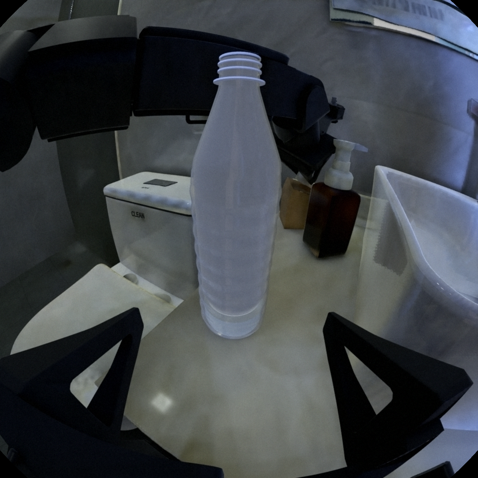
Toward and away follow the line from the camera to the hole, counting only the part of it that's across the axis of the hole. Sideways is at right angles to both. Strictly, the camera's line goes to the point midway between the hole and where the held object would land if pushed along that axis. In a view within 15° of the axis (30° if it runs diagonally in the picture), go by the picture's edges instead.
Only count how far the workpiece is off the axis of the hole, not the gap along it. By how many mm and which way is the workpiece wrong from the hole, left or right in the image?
13 mm left
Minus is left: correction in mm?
13 mm
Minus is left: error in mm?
-13 mm
